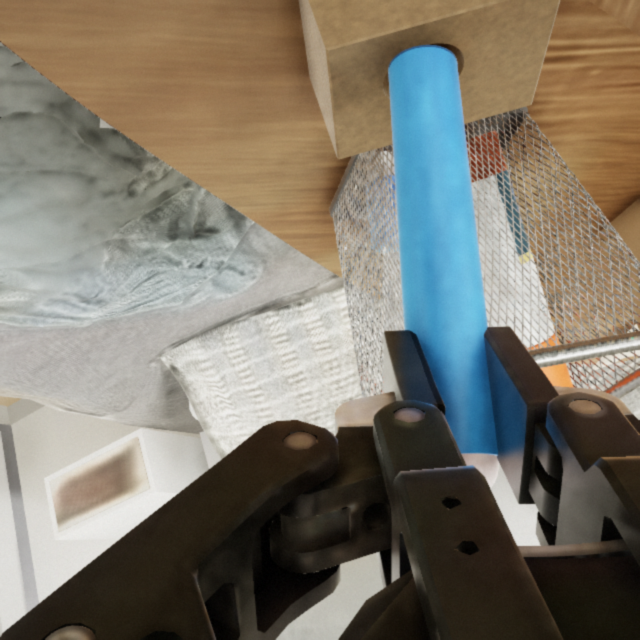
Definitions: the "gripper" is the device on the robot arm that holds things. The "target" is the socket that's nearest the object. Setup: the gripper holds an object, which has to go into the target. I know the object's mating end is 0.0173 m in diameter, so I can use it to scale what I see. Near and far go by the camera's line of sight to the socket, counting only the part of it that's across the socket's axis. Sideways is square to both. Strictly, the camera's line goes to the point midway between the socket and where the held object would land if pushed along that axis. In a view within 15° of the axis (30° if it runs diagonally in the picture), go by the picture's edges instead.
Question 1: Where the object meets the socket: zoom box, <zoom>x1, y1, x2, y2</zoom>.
<zoom>160, 0, 520, 360</zoom>
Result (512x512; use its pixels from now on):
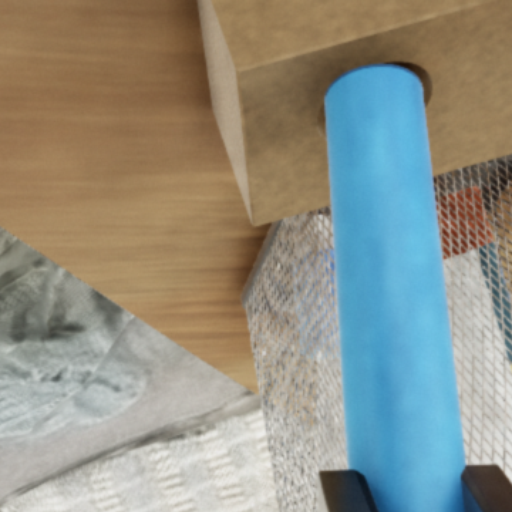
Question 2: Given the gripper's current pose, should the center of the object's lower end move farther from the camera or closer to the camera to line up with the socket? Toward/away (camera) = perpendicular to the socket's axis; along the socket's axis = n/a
farther
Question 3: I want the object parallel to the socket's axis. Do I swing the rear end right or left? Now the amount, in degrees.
right, 14 deg
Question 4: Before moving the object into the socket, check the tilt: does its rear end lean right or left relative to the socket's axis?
left
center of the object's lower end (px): [373, 95]
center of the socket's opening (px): [374, 107]
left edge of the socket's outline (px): [319, 133]
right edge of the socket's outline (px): [431, 79]
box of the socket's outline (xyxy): [316, 61, 432, 148]
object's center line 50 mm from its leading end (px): [396, 357]
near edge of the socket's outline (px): [359, 71]
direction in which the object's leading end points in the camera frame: [-0.03, -0.95, 0.32]
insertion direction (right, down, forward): [-0.27, -0.89, 0.38]
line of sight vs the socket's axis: 54 deg
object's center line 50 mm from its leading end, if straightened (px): [473, 336]
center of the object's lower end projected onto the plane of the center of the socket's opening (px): [360, 64]
